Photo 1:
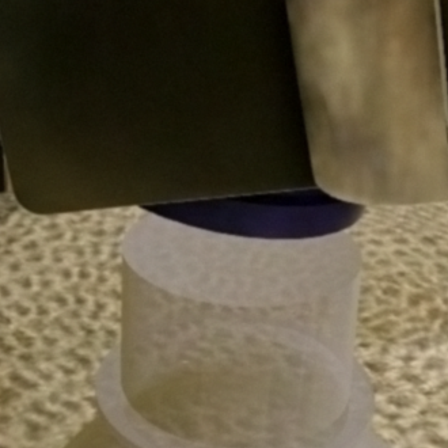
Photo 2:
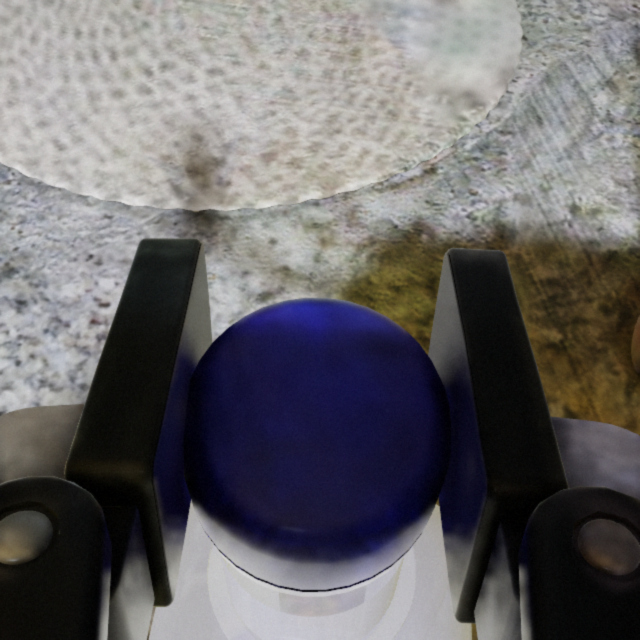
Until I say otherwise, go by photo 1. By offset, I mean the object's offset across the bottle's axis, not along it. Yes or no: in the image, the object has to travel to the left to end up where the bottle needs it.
No
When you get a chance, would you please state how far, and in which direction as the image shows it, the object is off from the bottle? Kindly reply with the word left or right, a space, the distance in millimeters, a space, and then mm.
left 2 mm
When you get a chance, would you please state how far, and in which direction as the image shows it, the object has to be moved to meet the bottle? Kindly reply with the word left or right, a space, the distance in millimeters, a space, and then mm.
right 2 mm
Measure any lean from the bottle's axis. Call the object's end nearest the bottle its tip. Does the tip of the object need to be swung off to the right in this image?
Yes.
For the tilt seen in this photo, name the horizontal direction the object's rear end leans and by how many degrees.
Right, 8°
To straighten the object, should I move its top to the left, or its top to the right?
Top to the left
